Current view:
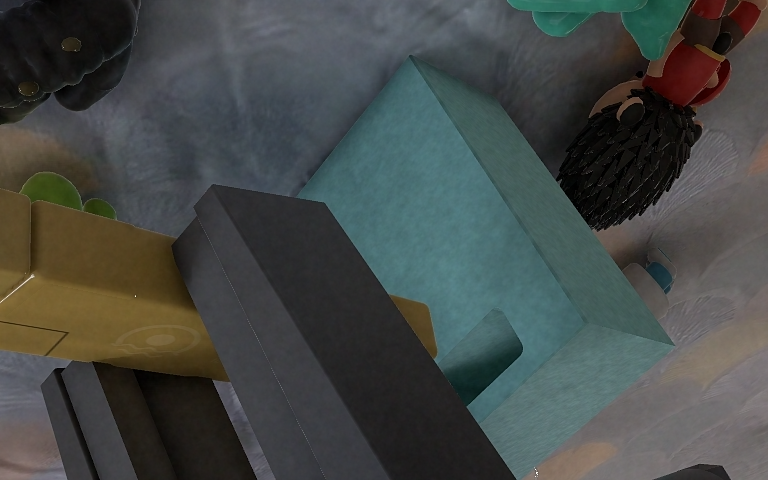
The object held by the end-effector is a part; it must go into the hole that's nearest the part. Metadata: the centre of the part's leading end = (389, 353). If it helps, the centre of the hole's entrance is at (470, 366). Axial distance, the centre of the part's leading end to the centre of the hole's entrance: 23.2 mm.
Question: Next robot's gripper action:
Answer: Turn the part 18 deg counterclockwise, as seen from its tail end. Then guide it straight in.
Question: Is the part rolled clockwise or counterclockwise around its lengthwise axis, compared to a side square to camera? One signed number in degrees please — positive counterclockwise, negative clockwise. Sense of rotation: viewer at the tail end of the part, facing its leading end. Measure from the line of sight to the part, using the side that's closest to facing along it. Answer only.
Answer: 29
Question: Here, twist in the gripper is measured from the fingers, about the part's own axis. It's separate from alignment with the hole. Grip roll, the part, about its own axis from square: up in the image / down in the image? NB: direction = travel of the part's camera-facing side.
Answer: Down
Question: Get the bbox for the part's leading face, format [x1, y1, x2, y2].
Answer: [341, 301, 443, 402]
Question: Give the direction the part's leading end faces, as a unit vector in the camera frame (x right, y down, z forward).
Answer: [0.69, 0.22, 0.69]
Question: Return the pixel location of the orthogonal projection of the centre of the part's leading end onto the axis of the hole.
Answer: (389, 351)
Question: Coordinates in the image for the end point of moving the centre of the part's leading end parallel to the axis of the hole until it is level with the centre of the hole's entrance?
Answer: (471, 368)
